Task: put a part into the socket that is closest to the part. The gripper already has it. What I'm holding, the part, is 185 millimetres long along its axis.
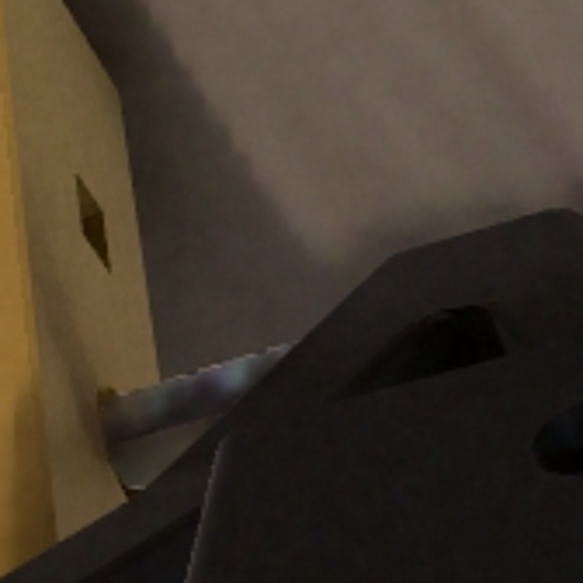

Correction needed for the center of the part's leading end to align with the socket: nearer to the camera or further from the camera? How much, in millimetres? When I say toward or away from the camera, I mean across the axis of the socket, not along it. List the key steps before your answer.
Leading end at (118, 444), socket at (121, 443)
Gap along the axis ≈ 1.0 mm
Pushed straight in, it lands at (105, 448)
Its miss has a component of 16.1 px nearer to the camera
Scale that way ≈ 3.4 px/mm
Offset = 16.1 / 3.4 = 4.7 mm
=> Further, 4.7 mm
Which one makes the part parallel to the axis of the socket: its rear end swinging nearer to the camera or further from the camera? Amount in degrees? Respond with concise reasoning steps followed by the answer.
Leading end at (118, 444)
10 mm back along its center line: (243, 408)
If it were straight, that would be at (246, 407)
The difference has a component of 3.0 px nearer to the camera
At about 2.65 px/mm, that's 3.0 / 2.65 = 1.1 mm
Its rear end leans asin(1.1 / 10) = 6° that way, so its leading end points further from the camera
=> Further, 6°
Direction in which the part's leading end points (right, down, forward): [-0.90, 0.29, 0.32]
